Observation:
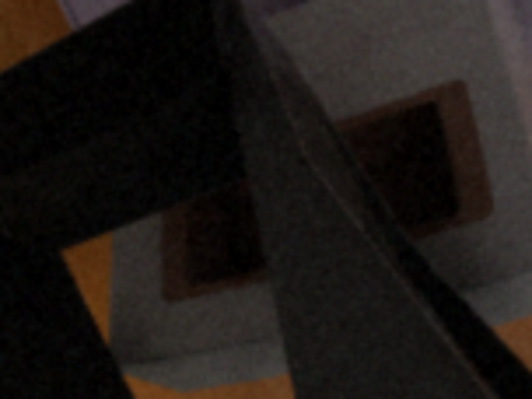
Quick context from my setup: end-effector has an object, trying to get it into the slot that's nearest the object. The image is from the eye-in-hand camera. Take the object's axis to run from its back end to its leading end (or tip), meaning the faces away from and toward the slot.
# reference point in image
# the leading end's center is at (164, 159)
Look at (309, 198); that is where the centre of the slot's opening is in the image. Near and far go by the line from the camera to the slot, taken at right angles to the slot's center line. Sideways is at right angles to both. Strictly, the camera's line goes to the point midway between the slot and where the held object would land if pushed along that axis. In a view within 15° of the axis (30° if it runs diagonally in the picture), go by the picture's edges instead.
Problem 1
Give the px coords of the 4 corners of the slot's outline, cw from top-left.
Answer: (185, 182), (437, 98), (460, 212), (186, 287)
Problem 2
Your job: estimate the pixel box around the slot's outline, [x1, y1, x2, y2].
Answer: [185, 98, 460, 287]
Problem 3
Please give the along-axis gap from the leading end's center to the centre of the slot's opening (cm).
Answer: 2.59
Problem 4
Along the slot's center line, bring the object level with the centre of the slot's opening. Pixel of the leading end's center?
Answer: (245, 214)
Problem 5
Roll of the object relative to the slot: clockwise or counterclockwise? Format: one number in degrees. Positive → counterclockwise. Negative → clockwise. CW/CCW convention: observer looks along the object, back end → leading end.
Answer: 5.3
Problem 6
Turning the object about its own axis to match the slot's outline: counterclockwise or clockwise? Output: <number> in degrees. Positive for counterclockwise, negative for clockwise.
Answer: -5.3
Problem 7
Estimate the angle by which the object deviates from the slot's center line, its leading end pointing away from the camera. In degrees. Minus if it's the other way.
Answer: -0.1
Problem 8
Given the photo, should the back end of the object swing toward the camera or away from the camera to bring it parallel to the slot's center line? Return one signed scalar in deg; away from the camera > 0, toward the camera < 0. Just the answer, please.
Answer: -0.1
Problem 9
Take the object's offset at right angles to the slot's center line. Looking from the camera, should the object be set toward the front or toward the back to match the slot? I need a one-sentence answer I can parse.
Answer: It should be set toward the front.
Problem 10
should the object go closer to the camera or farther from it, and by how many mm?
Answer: closer to the camera, 9.5 mm
